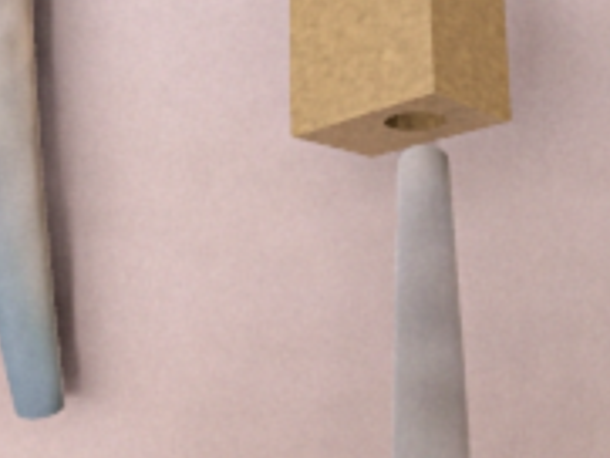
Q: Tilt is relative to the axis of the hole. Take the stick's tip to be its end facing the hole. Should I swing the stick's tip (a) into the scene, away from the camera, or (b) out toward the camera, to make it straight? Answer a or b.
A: b
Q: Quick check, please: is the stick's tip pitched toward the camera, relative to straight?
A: No
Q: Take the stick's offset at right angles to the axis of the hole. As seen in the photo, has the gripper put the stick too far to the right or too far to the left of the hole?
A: It has put it too far to the right.
